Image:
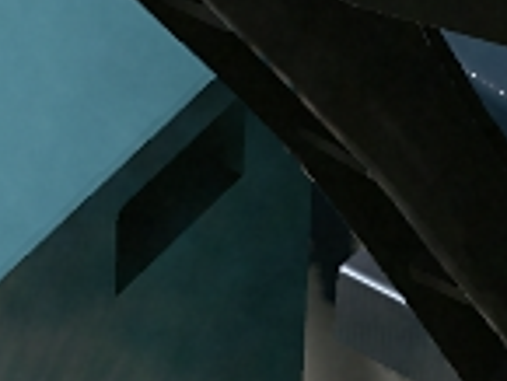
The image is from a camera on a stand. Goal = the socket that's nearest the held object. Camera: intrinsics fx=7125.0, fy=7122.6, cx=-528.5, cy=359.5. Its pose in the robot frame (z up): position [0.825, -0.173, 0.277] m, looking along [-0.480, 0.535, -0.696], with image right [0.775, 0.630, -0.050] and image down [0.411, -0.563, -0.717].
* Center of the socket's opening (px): [180, 193]
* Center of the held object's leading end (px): [392, 250]
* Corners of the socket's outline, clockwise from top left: [116, 211], [246, 88], [243, 175], [115, 298]
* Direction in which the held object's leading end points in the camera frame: [-0.77, -0.43, 0.48]
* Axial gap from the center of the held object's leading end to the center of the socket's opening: 11.0 mm
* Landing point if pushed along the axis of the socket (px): [251, 182]
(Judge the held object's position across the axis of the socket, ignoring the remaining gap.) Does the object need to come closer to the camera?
Yes.
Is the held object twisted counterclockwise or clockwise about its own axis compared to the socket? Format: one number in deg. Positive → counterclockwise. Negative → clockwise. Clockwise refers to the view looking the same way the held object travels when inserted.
-0.9
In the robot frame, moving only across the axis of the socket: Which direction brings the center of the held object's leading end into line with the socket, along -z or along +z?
+z
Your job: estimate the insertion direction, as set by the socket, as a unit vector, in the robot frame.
[-1.00, 0.00, 0.00]
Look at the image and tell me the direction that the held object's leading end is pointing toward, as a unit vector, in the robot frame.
[-1.00, 0.01, 0.01]
